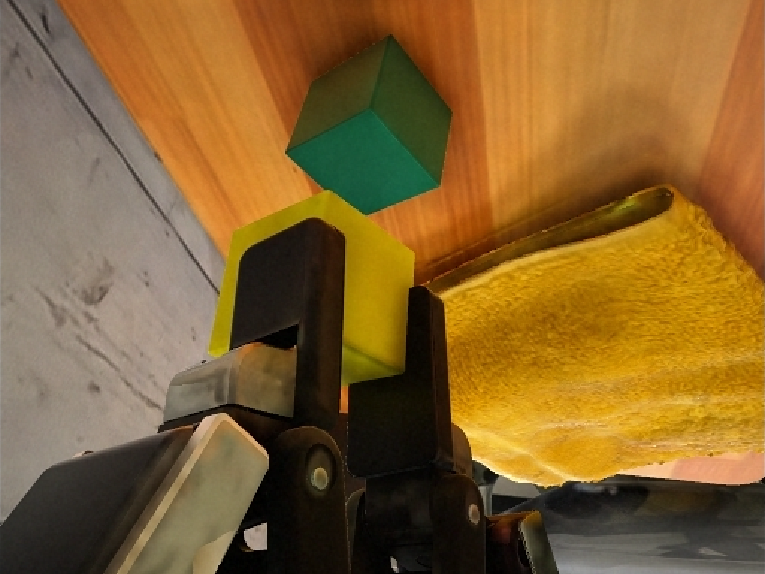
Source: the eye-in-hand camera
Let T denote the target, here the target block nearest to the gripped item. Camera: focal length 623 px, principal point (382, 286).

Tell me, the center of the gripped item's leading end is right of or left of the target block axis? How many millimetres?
4.1 mm left
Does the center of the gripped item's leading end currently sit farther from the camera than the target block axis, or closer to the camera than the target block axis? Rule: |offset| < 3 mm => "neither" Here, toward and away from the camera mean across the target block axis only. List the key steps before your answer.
Leading end at (324, 241), target block at (362, 171)
Gap along the axis ≈ 28.3 mm
Pushed straight on, it lands at (350, 151)
Its miss has a component of 15.0 px closer to the camera
Scale that way ≈ 2.78 px/mm
Offset = 15.0 / 2.78 = 5.4 mm
Answer: Closer
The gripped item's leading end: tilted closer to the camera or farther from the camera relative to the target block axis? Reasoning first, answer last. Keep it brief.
If it were straight, the gripped item would be seen about 54° from end-on
It's seen about 60° from end-on
Its tail end leans 60 - 54 = 6° farther from the camera, so its leading end points closer to the camera
Answer: Closer
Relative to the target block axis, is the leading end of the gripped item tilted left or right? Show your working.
Leading end at (324, 241)
10 mm back along its center line: (319, 280)
If it were straight, that would be at (314, 277)
The difference has a component of 6.0 px right
At about 4.68 px/mm, that's 6.0 / 4.68 = 1.3 mm
Its tail end leans asin(1.3 / 10) = 7° that way, so its leading end points left
Answer: Left
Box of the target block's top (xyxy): [282, 107, 442, 221]
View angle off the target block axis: 47°
